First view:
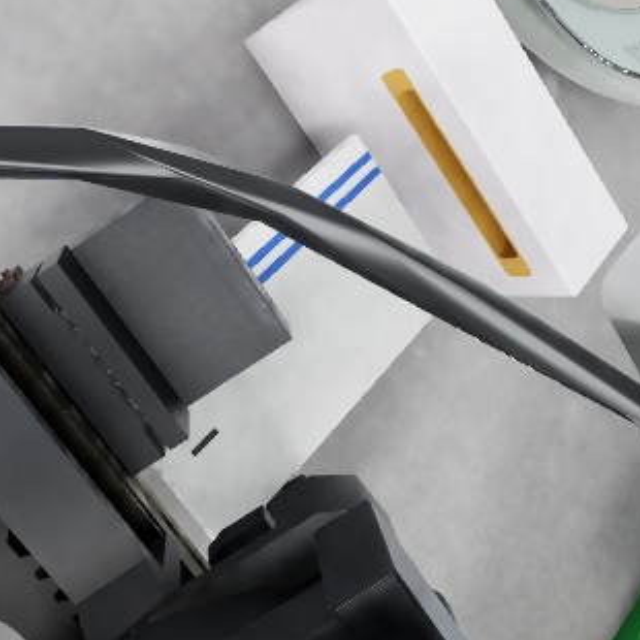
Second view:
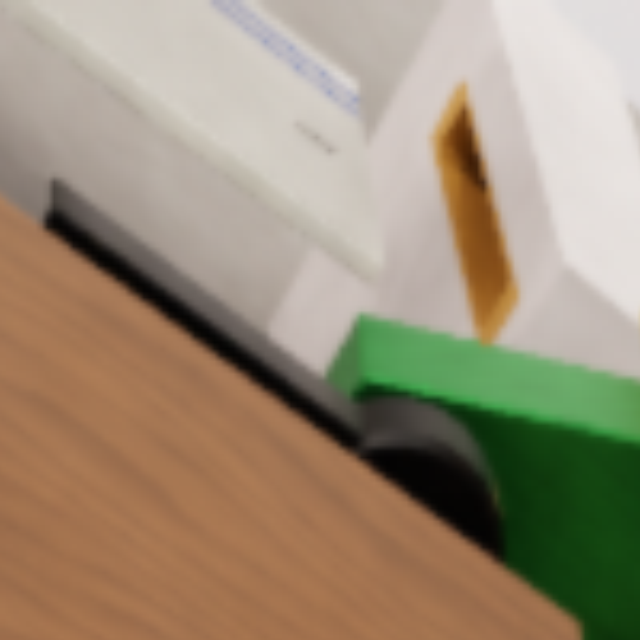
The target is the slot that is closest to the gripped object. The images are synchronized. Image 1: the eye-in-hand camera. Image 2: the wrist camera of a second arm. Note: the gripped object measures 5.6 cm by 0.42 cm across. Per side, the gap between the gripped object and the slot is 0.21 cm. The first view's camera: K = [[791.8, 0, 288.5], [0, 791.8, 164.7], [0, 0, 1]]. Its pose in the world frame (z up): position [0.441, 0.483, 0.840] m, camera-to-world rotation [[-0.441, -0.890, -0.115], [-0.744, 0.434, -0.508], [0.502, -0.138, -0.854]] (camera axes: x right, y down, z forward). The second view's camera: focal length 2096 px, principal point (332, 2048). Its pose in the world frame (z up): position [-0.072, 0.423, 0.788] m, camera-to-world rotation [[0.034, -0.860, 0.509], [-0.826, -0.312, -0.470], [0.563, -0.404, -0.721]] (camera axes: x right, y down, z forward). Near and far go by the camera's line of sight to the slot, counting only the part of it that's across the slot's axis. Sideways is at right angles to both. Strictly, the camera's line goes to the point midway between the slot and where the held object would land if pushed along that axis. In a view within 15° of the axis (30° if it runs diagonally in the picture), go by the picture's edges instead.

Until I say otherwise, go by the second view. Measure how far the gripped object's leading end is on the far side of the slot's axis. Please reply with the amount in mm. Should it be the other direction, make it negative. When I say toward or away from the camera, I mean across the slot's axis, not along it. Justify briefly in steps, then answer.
The second view: leading end at (366, 184), slot at (472, 213)
The first view: leading end at (404, 213), slot at (457, 176)
Let g be the gap along the axis, d the offset away from the second view's camera, and s the offset downward in the second view
s ≈ 6.3 mm
In the second view it looks 17.7 mm out along the axis: 0.94 g + 0.34 d = 17.7
In the first view it looks -3.6 mm across the axis (right is positive): -0.99 d - 0.14 s = -3.6
Solving: g = 17.8 mm, d = 2.7 mm
So: 2.7
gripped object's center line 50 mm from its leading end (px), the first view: (287, 331)
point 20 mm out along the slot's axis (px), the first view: (417, 218)
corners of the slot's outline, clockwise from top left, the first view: (393, 94), (412, 88), (520, 257), (499, 258)
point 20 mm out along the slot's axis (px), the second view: (379, 136)
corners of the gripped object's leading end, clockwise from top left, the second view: (359, 86), (388, 262), (373, 287), (346, 111)
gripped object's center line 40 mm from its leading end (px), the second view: (163, 27)
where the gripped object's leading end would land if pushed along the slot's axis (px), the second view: (448, 250)
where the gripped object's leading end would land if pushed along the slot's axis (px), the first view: (440, 177)
